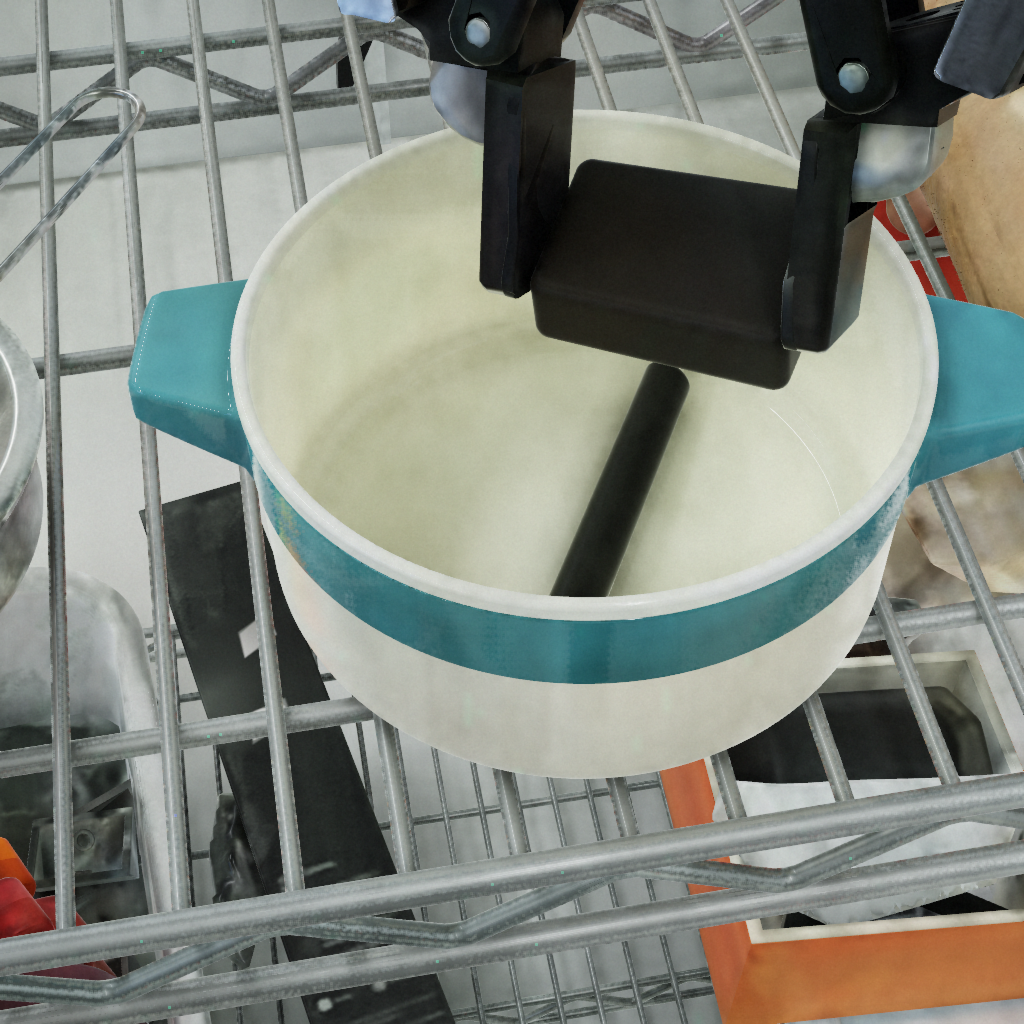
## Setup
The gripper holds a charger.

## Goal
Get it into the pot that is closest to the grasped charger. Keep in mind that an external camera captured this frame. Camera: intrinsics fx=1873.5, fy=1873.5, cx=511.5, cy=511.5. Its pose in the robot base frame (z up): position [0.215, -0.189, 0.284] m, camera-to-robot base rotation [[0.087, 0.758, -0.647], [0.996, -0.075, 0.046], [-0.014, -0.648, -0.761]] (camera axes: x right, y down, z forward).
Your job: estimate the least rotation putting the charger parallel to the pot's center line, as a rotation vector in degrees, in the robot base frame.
[-5, -1, 0]
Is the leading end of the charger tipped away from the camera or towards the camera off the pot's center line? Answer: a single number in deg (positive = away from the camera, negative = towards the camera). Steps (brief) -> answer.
Leading end at [683, 298]
10 mm back along its center line: [681, 256]
If it were straight, that would be at [687, 255]
The difference has a component of 1.0 px towards the camera
At about 3.92 px/mm, that's 1.0 / 3.92 = 0.3 mm
Its top leans asin(0.3 / 10) = 2° that way, so its leading end points away from the camera
=> 2
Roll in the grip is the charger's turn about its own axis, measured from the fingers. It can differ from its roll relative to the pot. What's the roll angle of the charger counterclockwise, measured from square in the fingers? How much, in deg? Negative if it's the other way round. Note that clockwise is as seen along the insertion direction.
1
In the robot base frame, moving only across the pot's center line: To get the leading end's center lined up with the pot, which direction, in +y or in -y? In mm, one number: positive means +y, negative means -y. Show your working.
Move right ≈ -17.0 mm, along [0.16, 0.99, 0.00]
Move away from the camera ≈ -4.1 mm, along [-0.99, 0.16, 0.00]
y: -17.0 × 0.99 + -4.1 × 0.16 = -17.5 mm
=> -17.5
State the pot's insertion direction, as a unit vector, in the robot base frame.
[0.00, 0.00, -1.00]
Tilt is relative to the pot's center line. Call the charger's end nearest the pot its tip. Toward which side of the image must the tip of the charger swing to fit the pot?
Left
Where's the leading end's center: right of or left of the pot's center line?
right
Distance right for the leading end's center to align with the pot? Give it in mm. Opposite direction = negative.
-17.0
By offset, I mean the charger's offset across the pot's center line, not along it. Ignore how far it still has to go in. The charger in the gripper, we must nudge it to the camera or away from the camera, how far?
To the camera, 4.1 mm.
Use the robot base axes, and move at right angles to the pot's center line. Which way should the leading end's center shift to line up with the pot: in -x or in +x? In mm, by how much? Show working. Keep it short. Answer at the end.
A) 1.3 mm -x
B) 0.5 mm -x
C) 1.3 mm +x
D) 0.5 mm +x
Move right ≈ -17.0 mm, along [0.16, 0.99, 0.00]
Move away from the camera ≈ -4.1 mm, along [-0.99, 0.16, 0.00]
x: -17.0 × 0.16 + -4.1 × -0.99 = 1.3 mm
=> C
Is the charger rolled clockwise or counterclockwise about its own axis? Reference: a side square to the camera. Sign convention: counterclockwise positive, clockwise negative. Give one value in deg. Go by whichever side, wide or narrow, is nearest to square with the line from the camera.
-20
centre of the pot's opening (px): [585, 328]
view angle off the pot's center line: 46°
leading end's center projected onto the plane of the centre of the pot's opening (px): [682, 316]
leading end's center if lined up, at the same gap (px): [585, 309]
